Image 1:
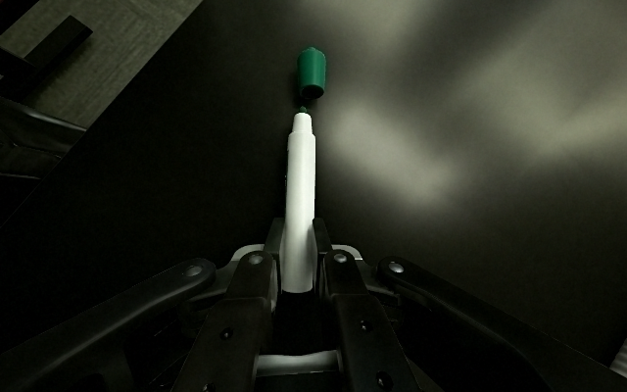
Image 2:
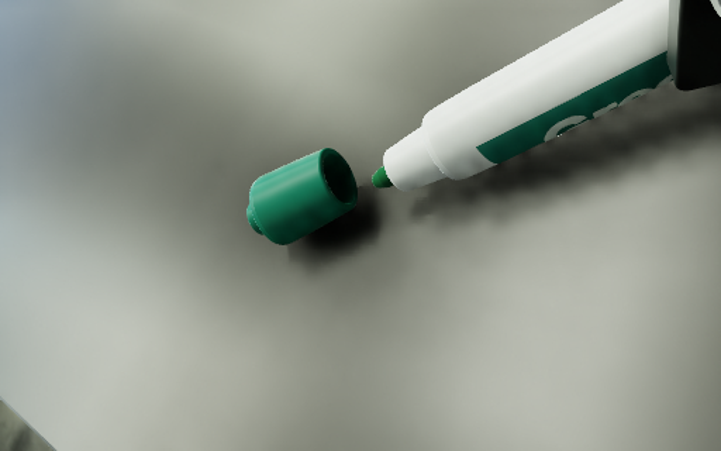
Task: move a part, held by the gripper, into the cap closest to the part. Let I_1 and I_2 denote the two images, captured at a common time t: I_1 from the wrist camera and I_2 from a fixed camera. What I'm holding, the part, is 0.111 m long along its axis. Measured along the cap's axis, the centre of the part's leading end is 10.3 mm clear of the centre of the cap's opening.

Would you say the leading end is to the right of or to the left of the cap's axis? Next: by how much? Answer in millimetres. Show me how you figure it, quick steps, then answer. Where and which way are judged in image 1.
Leading end at (302, 107), cap at (311, 92)
Gap along the axis ≈ 10.3 mm
Pushed straight in, it lands at (303, 92)
Its miss has a component of 8.2 px to the left
Scale that way ≈ 1.51 px/mm
Offset = 8.2 / 1.51 = 5.4 mm
Final answer: Left, 5.4 mm
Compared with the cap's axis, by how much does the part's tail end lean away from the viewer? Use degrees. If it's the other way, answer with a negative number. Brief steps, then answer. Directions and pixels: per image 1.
If it were straight, the part would be seen about 61° from end-on
It's seen about 55° from end-on
Its tail end leans 61 - 55 = 6° toward the viewer, so its leading end points away from the viewer
Final answer: -6
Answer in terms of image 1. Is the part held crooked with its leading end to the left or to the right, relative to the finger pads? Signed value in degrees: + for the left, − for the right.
-1
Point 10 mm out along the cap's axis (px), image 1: (311, 107)
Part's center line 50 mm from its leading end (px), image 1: (300, 181)
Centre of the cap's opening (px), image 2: (339, 178)
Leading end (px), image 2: (375, 182)
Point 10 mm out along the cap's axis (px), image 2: (371, 163)
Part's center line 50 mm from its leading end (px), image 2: (557, 87)
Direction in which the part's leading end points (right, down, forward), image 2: [-0.74, 0.36, 0.57]
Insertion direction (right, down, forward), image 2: [-0.81, 0.33, 0.49]
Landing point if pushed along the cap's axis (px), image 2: (341, 197)
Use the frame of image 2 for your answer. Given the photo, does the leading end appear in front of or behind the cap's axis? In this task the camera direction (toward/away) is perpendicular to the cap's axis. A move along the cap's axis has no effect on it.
In front
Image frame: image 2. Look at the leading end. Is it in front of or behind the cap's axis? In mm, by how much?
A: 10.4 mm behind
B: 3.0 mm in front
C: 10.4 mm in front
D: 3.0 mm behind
B
